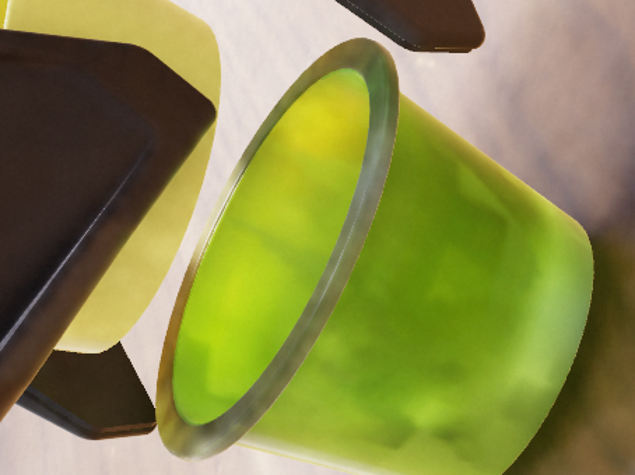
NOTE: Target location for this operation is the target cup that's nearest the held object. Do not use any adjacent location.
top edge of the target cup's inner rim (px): (348, 68)
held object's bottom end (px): (143, 185)
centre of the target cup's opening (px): (265, 243)

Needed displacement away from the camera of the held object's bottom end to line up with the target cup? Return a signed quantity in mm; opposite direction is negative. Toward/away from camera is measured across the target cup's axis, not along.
-0.5

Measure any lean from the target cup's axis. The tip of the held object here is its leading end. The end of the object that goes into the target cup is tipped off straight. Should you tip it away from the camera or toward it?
toward
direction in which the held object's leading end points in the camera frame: [0.87, 0.30, 0.38]
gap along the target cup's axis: 17.0 mm
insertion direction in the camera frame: [0.85, 0.41, 0.32]
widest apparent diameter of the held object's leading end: 355 px
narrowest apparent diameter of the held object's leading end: 109 px

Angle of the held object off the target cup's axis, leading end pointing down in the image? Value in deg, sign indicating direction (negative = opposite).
-6

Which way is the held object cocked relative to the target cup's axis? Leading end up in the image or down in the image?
up
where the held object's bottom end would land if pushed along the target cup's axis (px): (265, 242)
